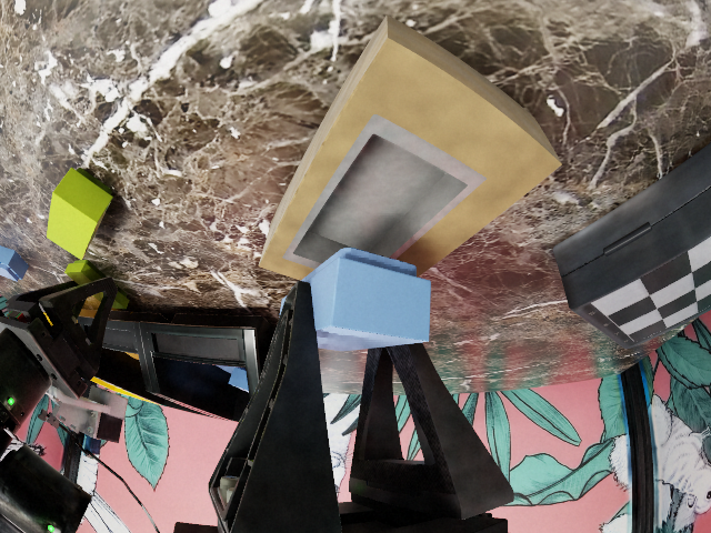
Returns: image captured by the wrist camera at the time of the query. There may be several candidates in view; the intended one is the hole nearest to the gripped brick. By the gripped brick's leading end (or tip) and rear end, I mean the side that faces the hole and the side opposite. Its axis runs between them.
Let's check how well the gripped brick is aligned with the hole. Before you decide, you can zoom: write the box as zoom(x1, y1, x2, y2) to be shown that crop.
zoom(260, 40, 570, 350)
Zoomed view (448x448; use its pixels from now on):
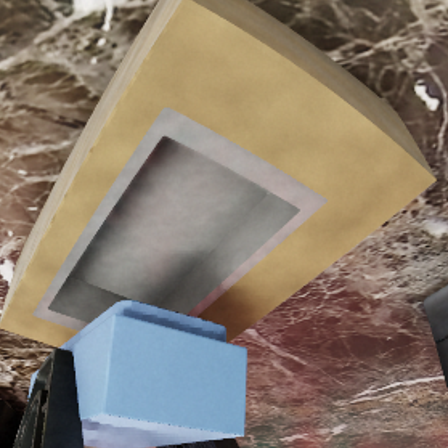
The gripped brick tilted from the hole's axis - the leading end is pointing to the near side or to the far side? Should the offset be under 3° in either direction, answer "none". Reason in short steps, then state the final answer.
If it were straight, the gripped brick would be seen about 59° from end-on
It's seen about 72° from end-on
Its rear end leans 72 - 59 = 13° to the far side, so its leading end points to the near side
Final answer: Near side
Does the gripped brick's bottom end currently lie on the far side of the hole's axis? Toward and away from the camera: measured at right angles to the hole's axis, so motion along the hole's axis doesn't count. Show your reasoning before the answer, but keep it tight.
Leading end at (122, 346), hole at (156, 264)
Gap along the axis ≈ 13.2 mm
Pushed straight in, it lands at (126, 304)
Its miss has a component of 42.5 px to the far side
Scale that way ≈ 2.42 px/mm
Offset = 42.5 / 2.42 = 17.6 mm
Final answer: Yes
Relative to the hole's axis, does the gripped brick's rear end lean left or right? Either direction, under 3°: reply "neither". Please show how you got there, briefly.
Leading end at (122, 346)
20 mm back along its center line: (114, 422)
If it were straight, that would be at (114, 417)
The difference has a component of 0.4 px left
At about 4.13 px/mm, that's 0.4 / 4.13 = 0.1 mm
Its rear end leans asin(0.1 / 20) = 0° that way
Final answer: neither
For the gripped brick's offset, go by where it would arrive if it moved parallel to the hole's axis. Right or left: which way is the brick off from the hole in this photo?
It's off to the left.
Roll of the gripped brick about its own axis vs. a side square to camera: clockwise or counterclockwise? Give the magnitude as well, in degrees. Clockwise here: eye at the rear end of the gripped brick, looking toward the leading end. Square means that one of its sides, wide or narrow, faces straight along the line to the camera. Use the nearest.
Clockwise, 23°
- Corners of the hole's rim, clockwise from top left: (163, 134), (301, 210), (152, 345), (47, 308)
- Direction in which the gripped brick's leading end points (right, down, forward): [0.09, -0.94, 0.34]
